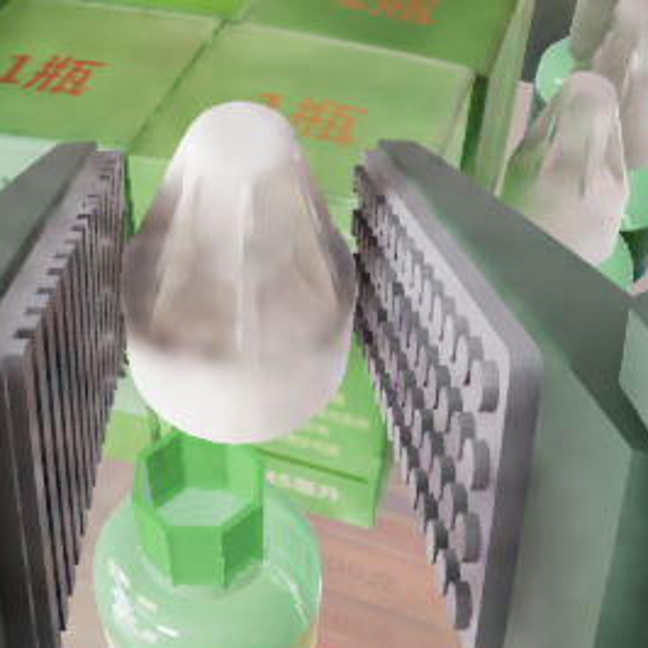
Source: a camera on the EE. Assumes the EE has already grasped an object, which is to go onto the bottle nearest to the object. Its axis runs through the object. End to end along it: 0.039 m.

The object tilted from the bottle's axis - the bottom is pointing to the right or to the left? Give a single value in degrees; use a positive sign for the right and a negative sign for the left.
-1

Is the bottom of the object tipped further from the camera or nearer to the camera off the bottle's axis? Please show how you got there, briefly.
If it were straight, the object would be seen about 42° from end-on
It's seen about 30° from end-on
Its upper end leans 42 - 30 = 12° nearer to the camera, so its bottom points further from the camera
Final answer: Further

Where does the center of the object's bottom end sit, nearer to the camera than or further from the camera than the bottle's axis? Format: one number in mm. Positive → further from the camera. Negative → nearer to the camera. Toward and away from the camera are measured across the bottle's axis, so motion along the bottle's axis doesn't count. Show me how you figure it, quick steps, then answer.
Bottom at (237, 344), bottle at (198, 478)
Gap along the axis ≈ 36.5 mm
Pushed straight on, it lands at (242, 509)
Its miss has a component of 33.2 px nearer to the camera
Scale that way ≈ 5.43 px/mm
Offset = 33.2 / 5.43 = 6.1 mm
Final answer: -6.1

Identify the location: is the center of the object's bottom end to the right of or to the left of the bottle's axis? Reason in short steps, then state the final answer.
Bottom at (237, 344), bottle at (198, 478)
Gap along the axis ≈ 36.5 mm
Pushed straight on, it lands at (242, 509)
Its miss has a component of 41.9 px to the right
Scale that way ≈ 6.58 px/mm
Offset = 41.9 / 6.58 = 6.4 mm
Final answer: Right

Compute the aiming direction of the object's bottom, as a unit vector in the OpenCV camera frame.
[-0.02, 0.32, 0.95]

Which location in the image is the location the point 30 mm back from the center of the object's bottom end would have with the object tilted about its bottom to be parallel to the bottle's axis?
(232, 149)
